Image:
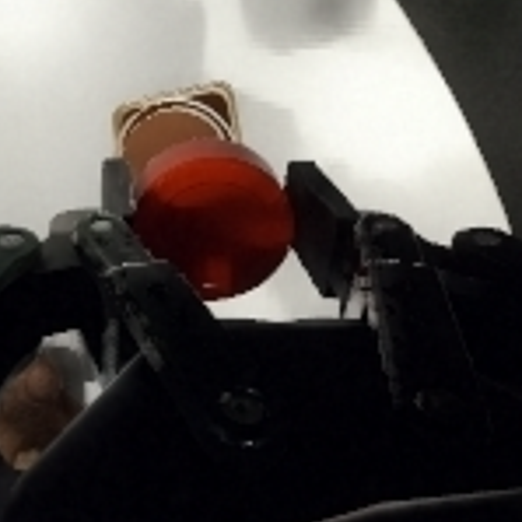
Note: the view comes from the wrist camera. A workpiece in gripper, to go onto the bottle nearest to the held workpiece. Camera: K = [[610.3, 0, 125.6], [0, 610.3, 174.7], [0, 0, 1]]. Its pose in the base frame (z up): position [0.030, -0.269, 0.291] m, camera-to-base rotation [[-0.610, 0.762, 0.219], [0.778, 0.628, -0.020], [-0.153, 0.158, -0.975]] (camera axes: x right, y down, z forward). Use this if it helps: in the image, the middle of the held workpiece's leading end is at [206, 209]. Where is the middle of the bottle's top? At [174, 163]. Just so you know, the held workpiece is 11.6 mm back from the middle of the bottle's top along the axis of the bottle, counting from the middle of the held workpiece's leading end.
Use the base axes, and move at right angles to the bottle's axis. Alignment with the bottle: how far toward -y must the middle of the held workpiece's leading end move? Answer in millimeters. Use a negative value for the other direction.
15
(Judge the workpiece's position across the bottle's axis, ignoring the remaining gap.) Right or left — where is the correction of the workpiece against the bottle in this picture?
Left
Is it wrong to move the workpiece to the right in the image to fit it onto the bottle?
Yes
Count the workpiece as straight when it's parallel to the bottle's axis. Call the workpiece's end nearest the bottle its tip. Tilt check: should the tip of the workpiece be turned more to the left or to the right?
right
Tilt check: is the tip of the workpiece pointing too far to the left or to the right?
left
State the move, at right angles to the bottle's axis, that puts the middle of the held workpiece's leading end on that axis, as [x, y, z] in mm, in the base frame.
[-2.7, -15.2, 0.0]
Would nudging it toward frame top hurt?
No
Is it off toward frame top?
No
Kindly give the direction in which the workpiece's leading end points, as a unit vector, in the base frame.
[-0.10, -0.29, -0.95]
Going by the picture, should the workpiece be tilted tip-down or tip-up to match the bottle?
tip-down
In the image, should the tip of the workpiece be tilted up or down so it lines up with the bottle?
down
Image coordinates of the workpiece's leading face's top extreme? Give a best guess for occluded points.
[211, 137]
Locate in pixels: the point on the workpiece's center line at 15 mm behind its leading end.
[213, 235]
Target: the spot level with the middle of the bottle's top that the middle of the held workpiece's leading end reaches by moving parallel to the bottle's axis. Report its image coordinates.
[207, 201]
